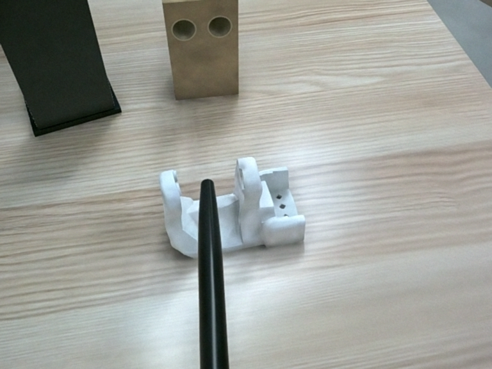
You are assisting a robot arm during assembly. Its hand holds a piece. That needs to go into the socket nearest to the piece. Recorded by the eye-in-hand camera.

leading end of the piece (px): (207, 181)
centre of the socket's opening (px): (183, 30)
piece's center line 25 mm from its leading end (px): (208, 217)
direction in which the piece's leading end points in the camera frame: [-0.08, -0.72, 0.69]
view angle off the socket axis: 35°
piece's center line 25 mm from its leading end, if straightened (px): (212, 220)
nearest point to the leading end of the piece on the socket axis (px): (203, 182)
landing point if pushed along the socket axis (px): (186, 29)
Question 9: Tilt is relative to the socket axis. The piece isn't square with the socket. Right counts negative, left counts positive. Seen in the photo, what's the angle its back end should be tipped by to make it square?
-4°
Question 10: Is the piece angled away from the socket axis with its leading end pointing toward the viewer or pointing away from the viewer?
away
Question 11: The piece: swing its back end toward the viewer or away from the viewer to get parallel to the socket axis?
away
